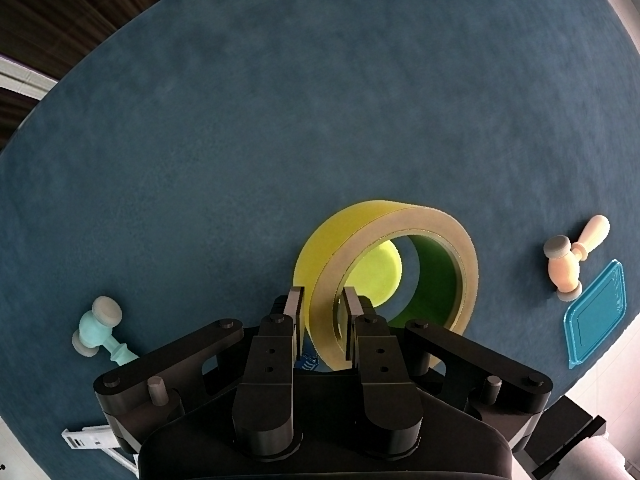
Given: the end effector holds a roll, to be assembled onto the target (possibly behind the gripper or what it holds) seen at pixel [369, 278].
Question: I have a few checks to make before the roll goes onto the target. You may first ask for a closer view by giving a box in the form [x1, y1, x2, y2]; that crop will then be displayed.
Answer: [250, 130, 500, 380]
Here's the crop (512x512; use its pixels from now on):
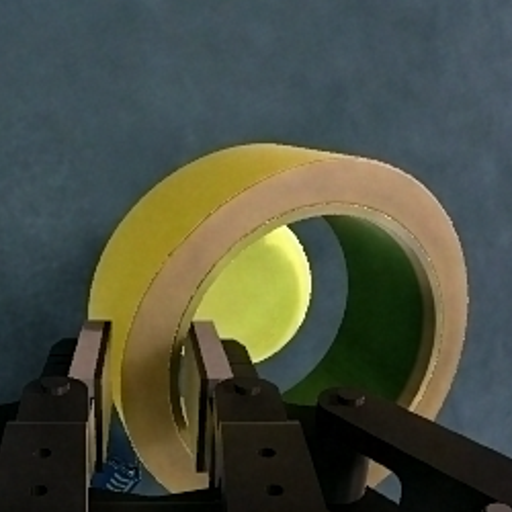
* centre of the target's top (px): (243, 303)
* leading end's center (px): (248, 302)
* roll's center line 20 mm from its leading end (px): (273, 322)
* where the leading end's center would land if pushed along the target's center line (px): (241, 294)
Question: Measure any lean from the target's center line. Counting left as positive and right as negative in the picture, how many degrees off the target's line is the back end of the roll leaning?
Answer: -11°
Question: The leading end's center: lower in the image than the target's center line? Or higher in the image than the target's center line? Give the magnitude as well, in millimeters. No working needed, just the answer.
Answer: 3.2 mm higher
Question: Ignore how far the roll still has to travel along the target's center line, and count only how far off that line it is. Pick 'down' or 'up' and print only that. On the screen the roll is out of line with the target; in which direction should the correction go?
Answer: down
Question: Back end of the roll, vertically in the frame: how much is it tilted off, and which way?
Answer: 5°, down
